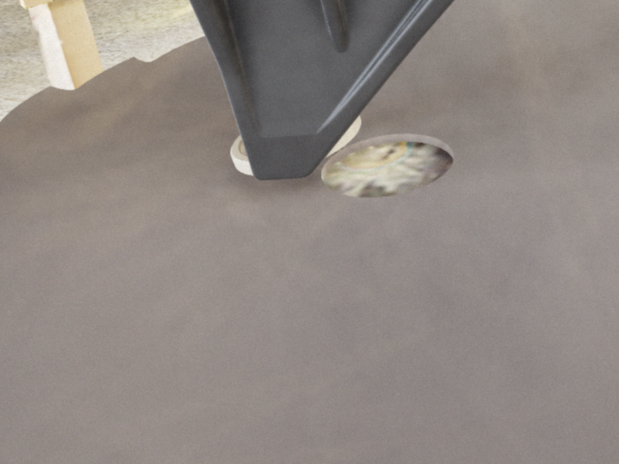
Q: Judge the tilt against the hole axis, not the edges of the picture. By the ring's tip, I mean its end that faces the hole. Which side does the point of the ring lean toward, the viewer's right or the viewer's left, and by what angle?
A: The viewer's right, 8°
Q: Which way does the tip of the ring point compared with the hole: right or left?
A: Right
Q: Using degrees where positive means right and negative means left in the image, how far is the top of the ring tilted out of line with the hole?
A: -8°
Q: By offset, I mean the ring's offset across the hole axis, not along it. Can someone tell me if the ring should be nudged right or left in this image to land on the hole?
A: It should be nudged right.
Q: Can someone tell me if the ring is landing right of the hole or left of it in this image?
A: It's landing left of it.
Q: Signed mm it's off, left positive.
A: 19 mm
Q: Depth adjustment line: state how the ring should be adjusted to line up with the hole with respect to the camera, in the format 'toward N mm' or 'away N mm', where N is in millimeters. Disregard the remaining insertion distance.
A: toward 6 mm
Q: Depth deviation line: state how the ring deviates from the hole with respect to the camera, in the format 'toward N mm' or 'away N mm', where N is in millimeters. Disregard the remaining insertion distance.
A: away 6 mm
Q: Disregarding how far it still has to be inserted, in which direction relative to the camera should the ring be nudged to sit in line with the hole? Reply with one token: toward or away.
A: toward
